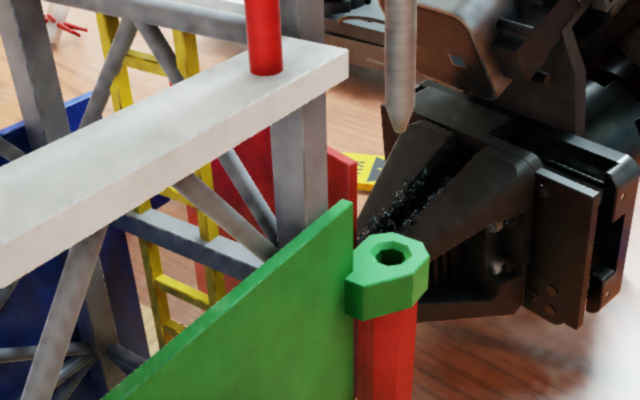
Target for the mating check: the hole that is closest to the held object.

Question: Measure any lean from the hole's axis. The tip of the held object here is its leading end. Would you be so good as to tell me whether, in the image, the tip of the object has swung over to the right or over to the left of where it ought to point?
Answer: It has swung 2° over to the right.
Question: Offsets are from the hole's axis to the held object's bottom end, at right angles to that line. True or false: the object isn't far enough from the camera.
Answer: True
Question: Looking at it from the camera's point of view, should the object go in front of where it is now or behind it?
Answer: behind
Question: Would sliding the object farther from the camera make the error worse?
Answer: No
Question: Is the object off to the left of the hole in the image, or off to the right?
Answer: It's off to the right.
